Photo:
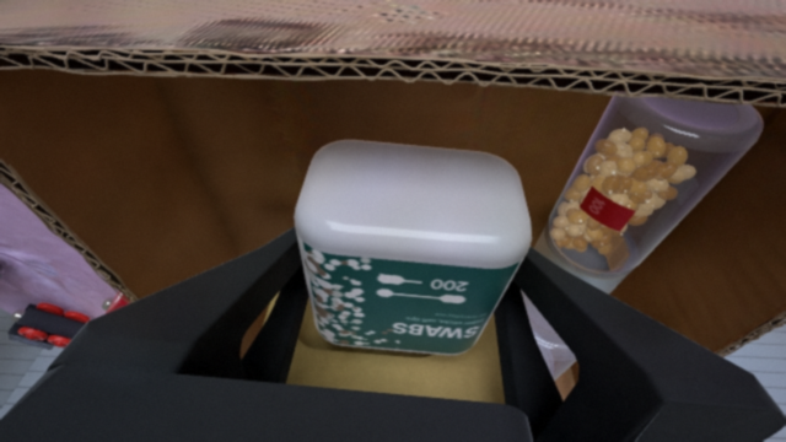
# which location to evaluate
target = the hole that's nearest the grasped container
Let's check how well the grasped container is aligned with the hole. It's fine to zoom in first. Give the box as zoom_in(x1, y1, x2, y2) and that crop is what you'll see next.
zoom_in(90, 12, 520, 442)
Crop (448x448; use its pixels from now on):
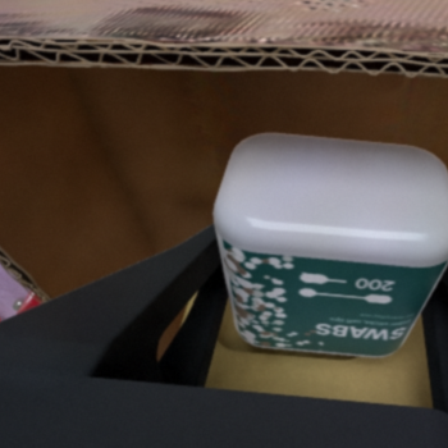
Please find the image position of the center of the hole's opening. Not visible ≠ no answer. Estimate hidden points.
[295, 305]
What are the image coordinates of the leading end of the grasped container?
[321, 300]
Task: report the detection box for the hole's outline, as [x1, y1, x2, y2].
[212, 259, 374, 360]
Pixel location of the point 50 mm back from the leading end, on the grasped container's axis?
[335, 211]
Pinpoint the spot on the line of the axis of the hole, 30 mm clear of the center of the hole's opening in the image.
[292, 263]
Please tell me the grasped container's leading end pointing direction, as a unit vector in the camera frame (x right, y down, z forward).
[-0.07, 0.66, 0.75]
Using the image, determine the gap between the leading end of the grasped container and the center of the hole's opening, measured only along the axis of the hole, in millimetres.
11.0 mm
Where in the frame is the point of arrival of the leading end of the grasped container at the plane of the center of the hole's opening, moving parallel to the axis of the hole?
[321, 313]
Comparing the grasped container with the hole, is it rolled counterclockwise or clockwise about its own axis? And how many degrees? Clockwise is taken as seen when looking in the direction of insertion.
counterclockwise, 1°
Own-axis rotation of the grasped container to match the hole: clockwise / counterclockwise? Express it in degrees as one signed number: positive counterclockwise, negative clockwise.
-1
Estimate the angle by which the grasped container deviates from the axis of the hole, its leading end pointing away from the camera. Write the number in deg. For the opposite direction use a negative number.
-1
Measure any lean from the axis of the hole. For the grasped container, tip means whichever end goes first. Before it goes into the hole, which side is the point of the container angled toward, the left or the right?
It's angled toward the left.
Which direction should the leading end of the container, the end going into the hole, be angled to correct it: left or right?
right
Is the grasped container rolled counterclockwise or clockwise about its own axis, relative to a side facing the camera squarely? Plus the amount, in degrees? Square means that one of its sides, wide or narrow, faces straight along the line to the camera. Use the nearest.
counterclockwise, 5°
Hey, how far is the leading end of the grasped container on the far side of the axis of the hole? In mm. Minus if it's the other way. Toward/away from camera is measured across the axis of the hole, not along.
-4.0
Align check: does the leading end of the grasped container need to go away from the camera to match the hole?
yes
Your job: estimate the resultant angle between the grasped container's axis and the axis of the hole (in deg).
4°
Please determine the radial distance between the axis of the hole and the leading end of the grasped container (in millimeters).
11.0 mm
